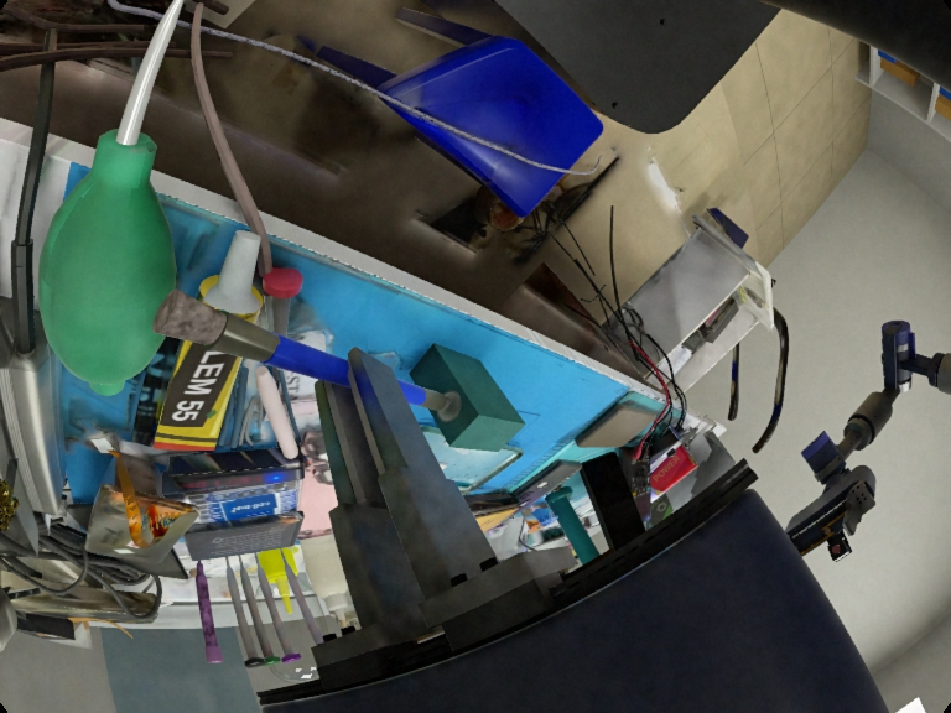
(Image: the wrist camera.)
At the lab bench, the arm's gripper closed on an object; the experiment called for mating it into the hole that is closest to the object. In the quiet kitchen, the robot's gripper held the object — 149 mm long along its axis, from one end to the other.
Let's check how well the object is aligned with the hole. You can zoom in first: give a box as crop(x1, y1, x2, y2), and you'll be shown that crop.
crop(370, 340, 500, 470)
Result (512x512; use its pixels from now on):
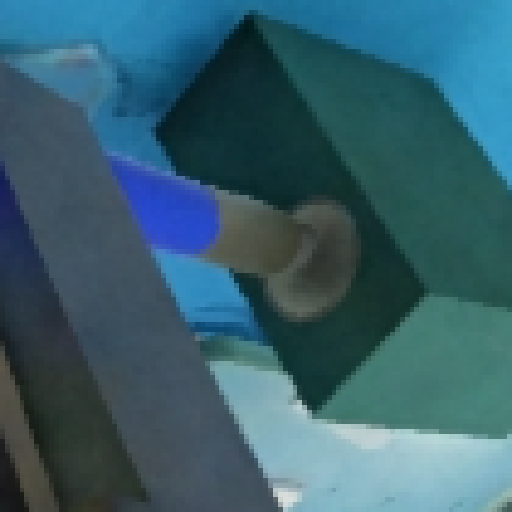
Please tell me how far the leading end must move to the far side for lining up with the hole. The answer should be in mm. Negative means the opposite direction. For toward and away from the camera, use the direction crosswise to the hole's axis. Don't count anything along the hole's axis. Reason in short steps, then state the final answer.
Leading end at (289, 249), hole at (308, 259)
Gap along the axis ≈ 1.8 mm
Pushed straight in, it lands at (298, 251)
Its miss has a component of 11.7 px to the far side
Scale that way ≈ 5.57 px/mm
Offset = 11.7 / 5.57 = 2.1 mm
Answer: -2.1
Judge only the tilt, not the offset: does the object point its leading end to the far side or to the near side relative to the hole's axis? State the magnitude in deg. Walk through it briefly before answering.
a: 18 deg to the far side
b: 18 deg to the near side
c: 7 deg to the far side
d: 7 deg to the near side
Leading end at (289, 249)
30 mm back along its center line: (175, 215)
If it were straight, that would be at (114, 208)
The difference has a component of 51.5 px to the near side
At about 5.64 px/mm, that's 51.5 / 5.64 = 9.1 mm
Its tail end leans asin(9.1 / 30) = 18° that way, so its leading end points to the far side
Answer: a
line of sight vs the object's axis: 27 deg
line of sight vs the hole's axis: 43 deg
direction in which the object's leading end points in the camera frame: [0.36, 0.23, 0.90]
